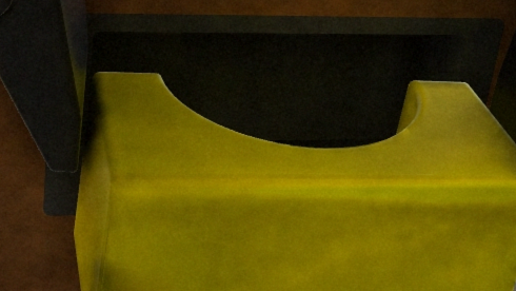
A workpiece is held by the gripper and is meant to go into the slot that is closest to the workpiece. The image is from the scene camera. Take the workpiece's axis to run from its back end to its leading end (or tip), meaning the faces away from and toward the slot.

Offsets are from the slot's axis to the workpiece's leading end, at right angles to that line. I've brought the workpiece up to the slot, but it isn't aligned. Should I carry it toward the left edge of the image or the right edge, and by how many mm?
The right edge, 2.7 mm
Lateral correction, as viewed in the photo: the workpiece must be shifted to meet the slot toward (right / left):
Right
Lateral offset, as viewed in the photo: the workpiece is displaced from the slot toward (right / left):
Left
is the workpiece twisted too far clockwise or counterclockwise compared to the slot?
clockwise
